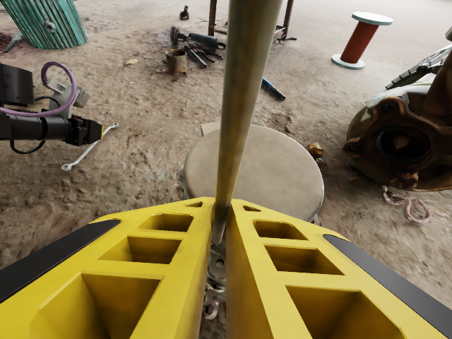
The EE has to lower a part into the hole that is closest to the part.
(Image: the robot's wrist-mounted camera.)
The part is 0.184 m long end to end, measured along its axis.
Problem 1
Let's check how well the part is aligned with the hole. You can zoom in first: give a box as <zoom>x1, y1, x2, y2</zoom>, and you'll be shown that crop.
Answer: <zoom>150, 200, 250, 300</zoom>
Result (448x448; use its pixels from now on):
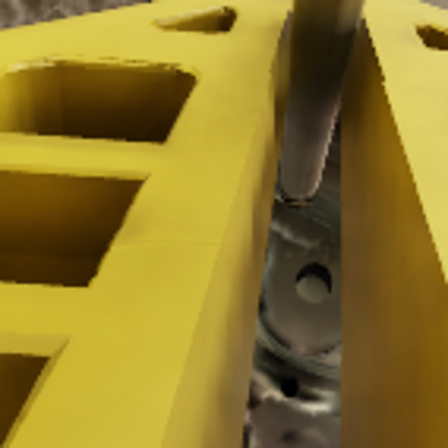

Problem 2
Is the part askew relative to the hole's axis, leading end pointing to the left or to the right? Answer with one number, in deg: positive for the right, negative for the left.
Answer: -1

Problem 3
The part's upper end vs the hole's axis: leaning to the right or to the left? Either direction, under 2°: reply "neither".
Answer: neither

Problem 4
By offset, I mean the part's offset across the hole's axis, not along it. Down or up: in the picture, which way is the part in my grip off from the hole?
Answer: up

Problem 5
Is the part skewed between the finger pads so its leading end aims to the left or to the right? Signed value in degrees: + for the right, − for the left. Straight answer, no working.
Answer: 0

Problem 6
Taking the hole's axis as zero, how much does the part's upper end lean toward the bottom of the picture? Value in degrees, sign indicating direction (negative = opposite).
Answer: 5

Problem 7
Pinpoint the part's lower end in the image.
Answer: (297, 191)

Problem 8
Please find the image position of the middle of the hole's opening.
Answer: (313, 282)

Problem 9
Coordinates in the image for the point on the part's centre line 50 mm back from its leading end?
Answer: (315, 80)

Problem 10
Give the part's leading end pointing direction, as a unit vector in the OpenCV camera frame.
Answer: [-0.08, 0.55, 0.83]

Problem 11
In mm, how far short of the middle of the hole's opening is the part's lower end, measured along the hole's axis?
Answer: Hard to tell when looking along the axis: roughly 17 to 32 mm. A look from the side would settle it.

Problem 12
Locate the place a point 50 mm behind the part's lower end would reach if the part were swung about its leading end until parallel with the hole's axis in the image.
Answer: (311, 39)

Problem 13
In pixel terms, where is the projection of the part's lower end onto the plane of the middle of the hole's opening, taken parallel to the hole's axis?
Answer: (294, 229)

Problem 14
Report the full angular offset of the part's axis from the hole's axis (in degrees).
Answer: 5°
